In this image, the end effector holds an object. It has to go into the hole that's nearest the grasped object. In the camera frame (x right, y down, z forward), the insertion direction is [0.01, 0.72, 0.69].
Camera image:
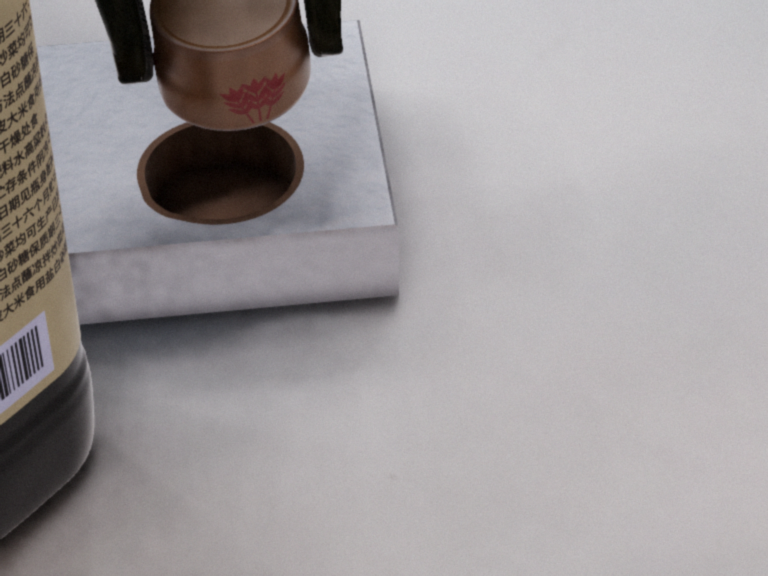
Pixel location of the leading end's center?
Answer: (235, 79)

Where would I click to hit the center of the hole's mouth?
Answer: (219, 168)

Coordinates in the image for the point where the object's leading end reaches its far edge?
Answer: (230, 28)

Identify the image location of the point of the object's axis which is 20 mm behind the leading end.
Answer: (224, 10)

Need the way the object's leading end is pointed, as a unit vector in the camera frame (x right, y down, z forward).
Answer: [0.06, 0.66, 0.75]

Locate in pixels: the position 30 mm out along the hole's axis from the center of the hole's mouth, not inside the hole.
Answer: (210, 64)

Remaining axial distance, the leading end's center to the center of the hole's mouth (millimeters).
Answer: 26.7 mm

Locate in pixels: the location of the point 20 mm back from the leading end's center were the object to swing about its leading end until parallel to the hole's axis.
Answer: (229, 5)

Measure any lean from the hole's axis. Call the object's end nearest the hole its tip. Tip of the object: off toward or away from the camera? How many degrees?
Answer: Away, 5°

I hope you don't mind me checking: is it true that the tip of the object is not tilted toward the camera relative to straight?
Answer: Yes

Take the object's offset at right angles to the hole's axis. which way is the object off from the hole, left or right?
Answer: right

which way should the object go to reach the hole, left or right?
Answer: left

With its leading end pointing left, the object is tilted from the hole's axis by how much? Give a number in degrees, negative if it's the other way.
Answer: -3

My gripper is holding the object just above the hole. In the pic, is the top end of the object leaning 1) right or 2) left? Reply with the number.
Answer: 2

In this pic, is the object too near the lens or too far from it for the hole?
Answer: Too near
